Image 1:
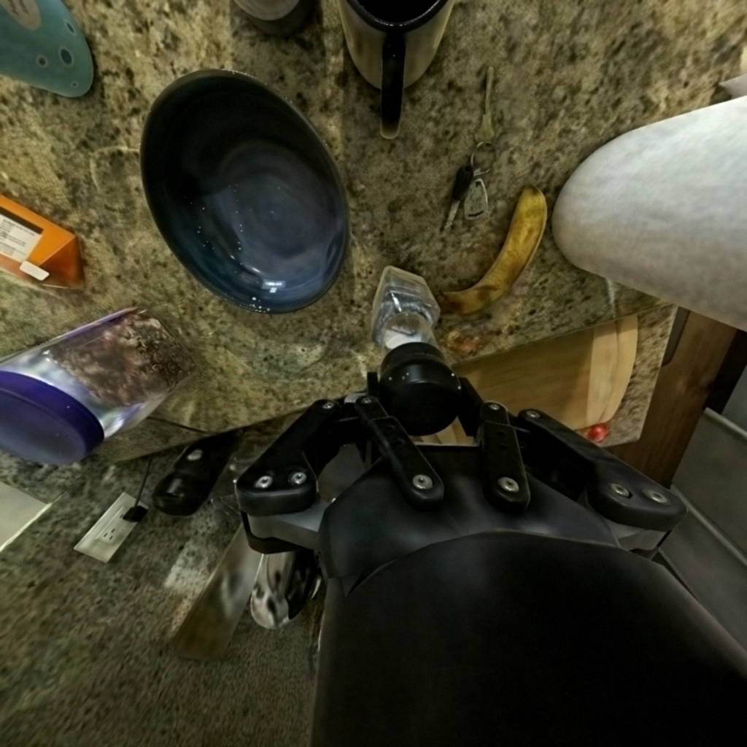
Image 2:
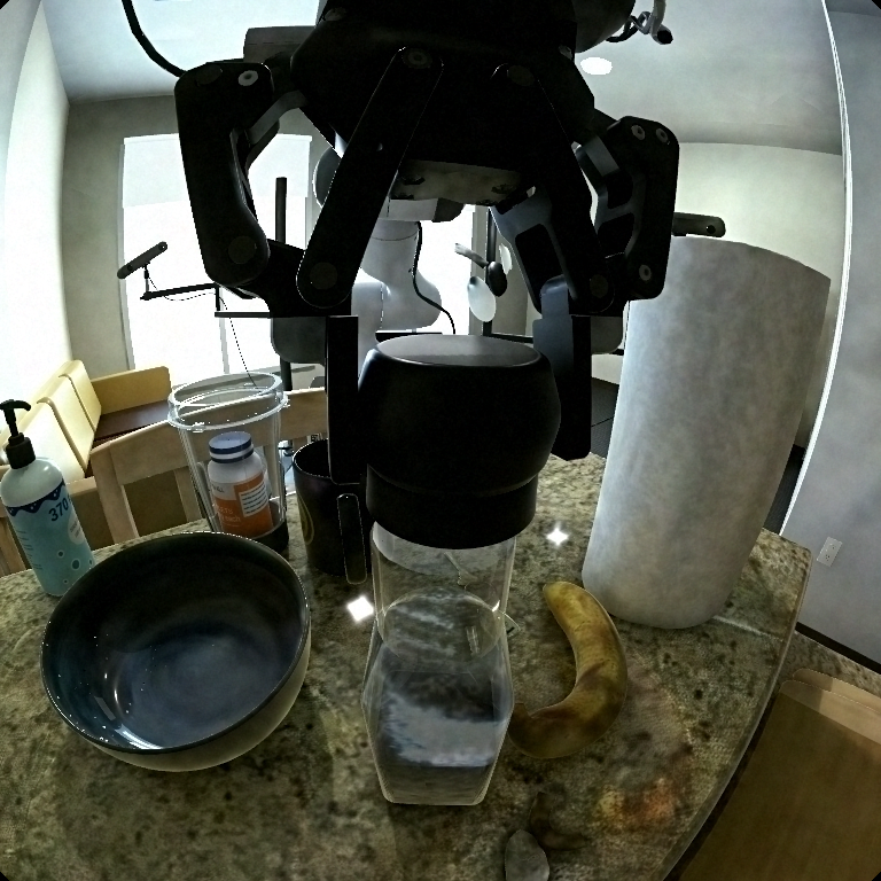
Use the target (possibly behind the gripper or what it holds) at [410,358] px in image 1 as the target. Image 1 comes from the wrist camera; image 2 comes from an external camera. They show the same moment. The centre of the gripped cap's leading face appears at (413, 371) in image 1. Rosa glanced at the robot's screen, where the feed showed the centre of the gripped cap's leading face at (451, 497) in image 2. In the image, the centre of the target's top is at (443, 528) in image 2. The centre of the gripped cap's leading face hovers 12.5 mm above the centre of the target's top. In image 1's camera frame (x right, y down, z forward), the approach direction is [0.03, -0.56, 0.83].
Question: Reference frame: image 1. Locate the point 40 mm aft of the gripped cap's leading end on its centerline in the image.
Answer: (420, 409)
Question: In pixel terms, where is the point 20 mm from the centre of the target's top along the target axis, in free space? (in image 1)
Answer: (413, 373)
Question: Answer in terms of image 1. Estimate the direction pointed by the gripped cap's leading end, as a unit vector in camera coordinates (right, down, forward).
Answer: [0.02, -0.58, 0.82]
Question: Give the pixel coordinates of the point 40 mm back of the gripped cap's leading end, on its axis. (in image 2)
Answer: (459, 356)
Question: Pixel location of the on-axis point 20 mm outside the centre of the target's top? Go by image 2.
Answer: (445, 469)
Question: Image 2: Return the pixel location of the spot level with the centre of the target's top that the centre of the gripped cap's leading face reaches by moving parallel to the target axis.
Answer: (449, 533)
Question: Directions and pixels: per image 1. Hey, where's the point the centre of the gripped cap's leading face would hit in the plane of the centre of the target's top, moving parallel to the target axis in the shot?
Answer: (411, 362)
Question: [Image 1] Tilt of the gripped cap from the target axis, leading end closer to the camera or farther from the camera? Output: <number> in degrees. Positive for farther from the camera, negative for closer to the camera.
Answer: -1
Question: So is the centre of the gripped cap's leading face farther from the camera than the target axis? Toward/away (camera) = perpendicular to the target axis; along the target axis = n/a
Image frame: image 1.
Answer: yes
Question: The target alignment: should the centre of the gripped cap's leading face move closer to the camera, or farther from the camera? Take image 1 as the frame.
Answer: closer
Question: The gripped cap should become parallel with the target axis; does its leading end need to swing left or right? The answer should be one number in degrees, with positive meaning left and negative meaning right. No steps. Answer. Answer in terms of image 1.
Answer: 0
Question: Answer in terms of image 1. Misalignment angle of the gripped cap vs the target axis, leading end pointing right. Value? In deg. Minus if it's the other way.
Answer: 0
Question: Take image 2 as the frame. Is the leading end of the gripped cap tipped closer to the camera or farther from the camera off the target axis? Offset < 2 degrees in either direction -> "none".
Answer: none
